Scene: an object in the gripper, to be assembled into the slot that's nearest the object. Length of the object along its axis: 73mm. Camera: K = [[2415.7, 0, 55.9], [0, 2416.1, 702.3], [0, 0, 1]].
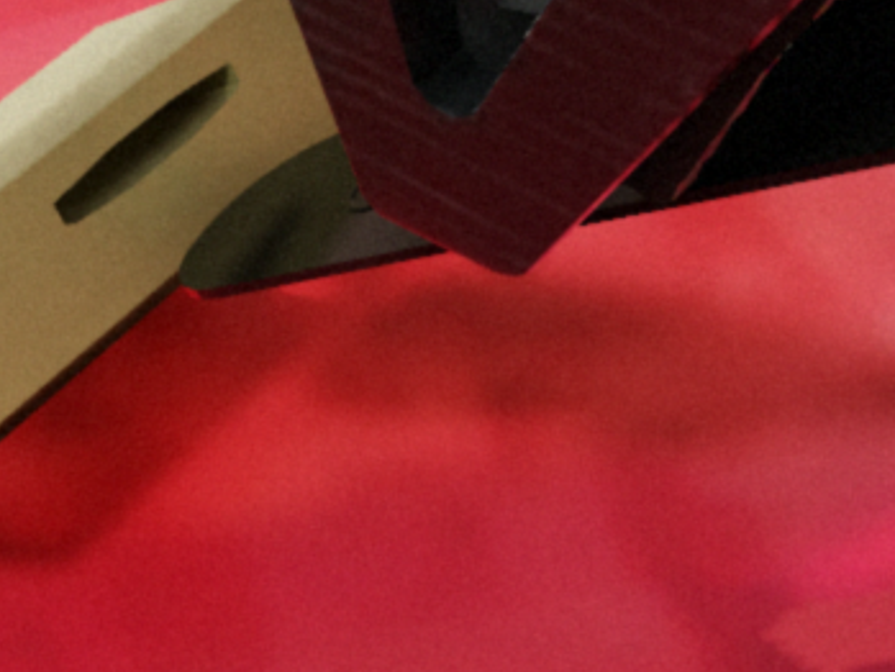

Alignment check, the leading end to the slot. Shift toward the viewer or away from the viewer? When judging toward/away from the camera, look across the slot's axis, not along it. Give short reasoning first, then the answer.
Leading end at x=213, y=230, slot at x=150, y=143
Gap along the axis ≈ 2.3 mm
Pushed straight in, it lands at x=192, y=235
Its miss has a component of 18.3 px away from the viewer
Scale that way ≈ 11.35 px/mm
Offset = 18.3 / 11.35 = 1.6 mm
=> Toward

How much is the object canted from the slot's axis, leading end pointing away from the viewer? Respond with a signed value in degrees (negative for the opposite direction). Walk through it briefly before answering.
If it were straight, the object would be seen about 40° from end-on
It's seen about 41° from end-on
Its back end leans 41 - 40 = 1° away from the viewer, so its leading end points toward the viewer
=> -1

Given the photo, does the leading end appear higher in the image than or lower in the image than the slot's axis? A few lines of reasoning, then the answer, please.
Leading end at x=213, y=230, slot at x=150, y=143
Gap along the axis ≈ 2.3 mm
Pushed straight in, it lands at x=192, y=235
Its miss has a component of 99.1 px toward the bottom of the picture
Scale that way ≈ 14.82 px/mm
Offset = 99.1 / 14.82 = 6.7 mm
=> Lower

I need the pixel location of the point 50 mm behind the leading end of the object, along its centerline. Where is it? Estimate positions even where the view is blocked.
x=834, y=83

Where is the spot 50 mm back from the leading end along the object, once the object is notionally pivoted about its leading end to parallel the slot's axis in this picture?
x=821, y=82

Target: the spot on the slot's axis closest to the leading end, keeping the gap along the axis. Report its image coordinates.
x=171, y=137
